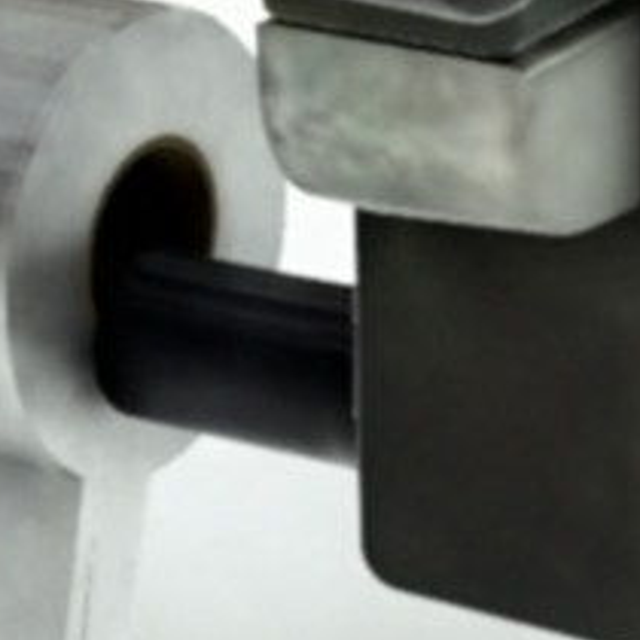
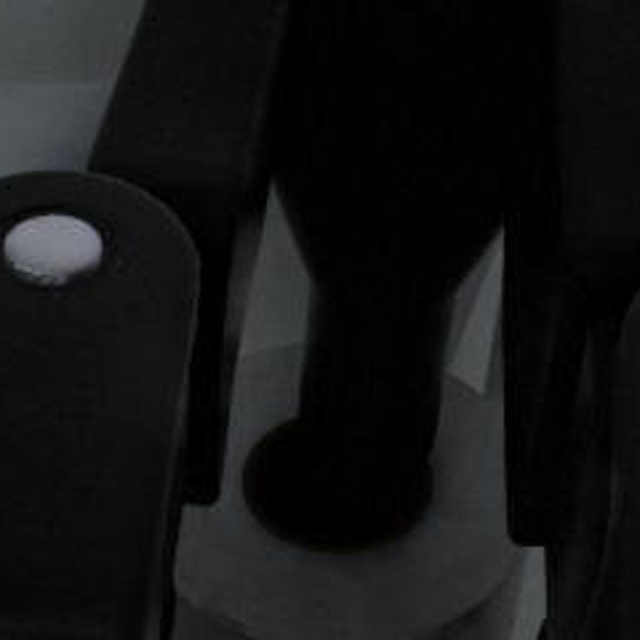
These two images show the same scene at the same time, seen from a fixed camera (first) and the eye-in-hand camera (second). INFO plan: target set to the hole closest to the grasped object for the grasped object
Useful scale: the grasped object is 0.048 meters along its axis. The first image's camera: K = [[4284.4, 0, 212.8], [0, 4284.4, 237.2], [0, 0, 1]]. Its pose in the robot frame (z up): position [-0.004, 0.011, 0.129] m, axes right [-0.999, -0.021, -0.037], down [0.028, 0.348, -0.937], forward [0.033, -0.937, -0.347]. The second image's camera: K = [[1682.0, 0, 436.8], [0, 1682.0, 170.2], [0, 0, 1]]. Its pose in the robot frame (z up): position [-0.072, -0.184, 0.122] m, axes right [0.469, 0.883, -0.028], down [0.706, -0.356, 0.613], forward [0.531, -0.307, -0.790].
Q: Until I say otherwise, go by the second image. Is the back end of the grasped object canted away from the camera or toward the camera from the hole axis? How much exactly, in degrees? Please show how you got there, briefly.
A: Leading end at (366, 431)
30 mm back along its center line: (403, 123)
If it were straight, that would be at (400, 119)
The difference has a component of 2.8 px toward the camera
At about 8.91 px/mm, that's 2.8 / 8.91 = 0.3 mm
Its back end leans asin(0.3 / 30) = 1° that way, so its leading end points away from the camera
Answer: 1 deg toward

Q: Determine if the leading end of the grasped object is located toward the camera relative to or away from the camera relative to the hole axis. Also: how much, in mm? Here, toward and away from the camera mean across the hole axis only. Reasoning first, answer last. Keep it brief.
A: The second image: leading end at (366, 431), hole at (337, 479)
The first image: leading end at (141, 331), hole at (152, 247)
Let g be the gap along the axis, d the offset away from the second image's camera, and s the offset to the right in the second image
s ≈ 1.8 mm
In the second image it looks 3.8 mm out along the axis: 0.66 g + 0.75 d - 0.01 s = 3.8
In the first image it looks 5.2 mm across the axis (down is positive): 0.91 d + 0.41 s = 5.2
Solving: g = 0.2 mm, d = 4.9 mm
Answer: 4.9 mm away

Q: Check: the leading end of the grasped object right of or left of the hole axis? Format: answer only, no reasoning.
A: right
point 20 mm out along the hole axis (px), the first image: (425, 305)
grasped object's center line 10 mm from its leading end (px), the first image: (274, 360)
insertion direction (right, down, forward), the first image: [-0.82, -0.17, 0.55]
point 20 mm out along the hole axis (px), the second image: (357, 280)
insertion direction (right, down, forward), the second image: [-0.10, 0.78, 0.61]
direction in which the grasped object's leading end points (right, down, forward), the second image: [-0.11, 0.78, 0.62]
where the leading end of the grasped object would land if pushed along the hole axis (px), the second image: (365, 433)
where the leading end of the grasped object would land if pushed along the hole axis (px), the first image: (138, 330)
